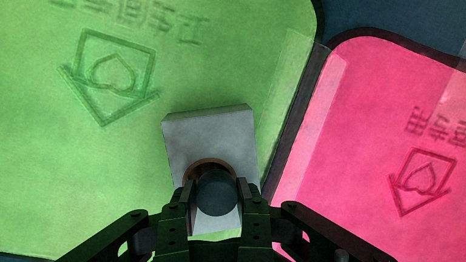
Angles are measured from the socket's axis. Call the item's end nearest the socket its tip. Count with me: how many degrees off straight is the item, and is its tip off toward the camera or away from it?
5 degrees, toward the camera.
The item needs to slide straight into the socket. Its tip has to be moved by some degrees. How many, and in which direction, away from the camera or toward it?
5 degrees, away from the camera.
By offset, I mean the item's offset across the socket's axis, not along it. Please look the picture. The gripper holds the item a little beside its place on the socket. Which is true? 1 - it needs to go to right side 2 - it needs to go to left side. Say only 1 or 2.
2
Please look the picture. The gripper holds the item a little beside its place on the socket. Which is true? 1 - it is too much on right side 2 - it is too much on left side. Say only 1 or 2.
1
